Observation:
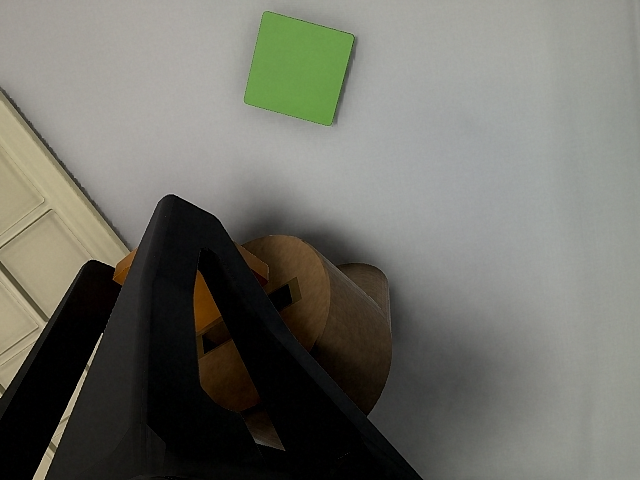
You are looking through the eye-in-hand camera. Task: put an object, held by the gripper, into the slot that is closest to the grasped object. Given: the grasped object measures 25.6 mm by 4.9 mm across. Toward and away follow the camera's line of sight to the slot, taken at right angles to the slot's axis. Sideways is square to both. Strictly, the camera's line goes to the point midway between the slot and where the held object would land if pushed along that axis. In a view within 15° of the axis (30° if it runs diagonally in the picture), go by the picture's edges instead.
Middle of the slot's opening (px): [245, 319]
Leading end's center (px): [232, 301]
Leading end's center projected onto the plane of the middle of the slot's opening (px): [240, 306]
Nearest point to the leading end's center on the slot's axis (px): [238, 314]
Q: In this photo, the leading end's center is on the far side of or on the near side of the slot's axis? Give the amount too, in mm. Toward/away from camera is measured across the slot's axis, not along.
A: Far side, 4 mm
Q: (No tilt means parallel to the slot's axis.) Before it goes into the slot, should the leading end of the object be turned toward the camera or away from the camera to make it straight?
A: away
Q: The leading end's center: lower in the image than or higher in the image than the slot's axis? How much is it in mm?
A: Higher, 2 mm
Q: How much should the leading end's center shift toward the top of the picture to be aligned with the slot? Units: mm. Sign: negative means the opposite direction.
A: -2
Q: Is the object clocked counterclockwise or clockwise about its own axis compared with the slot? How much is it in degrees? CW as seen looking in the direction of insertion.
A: Clockwise, 4°
